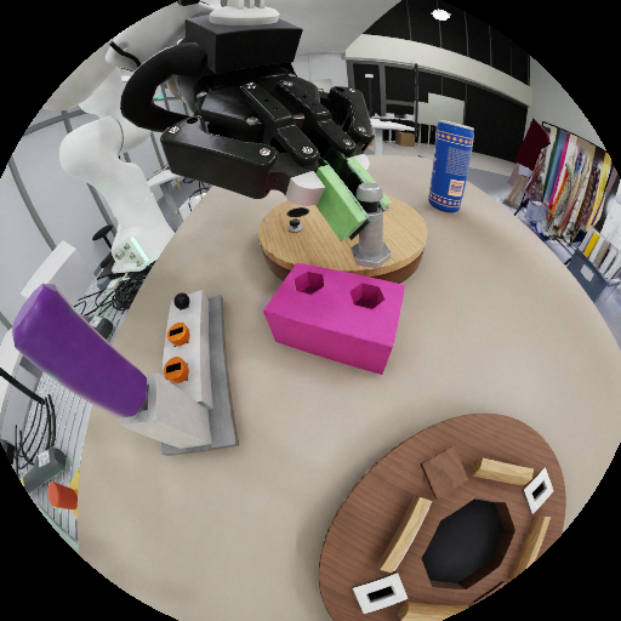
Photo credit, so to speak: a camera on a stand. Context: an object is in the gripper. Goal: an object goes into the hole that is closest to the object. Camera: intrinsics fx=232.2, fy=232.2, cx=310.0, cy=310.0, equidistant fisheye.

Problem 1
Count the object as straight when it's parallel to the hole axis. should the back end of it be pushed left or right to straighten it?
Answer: right
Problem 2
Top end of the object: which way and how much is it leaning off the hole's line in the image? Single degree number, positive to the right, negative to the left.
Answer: -3.5°
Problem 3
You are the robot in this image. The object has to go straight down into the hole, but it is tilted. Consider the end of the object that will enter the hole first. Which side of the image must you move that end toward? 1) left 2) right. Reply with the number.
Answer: 1
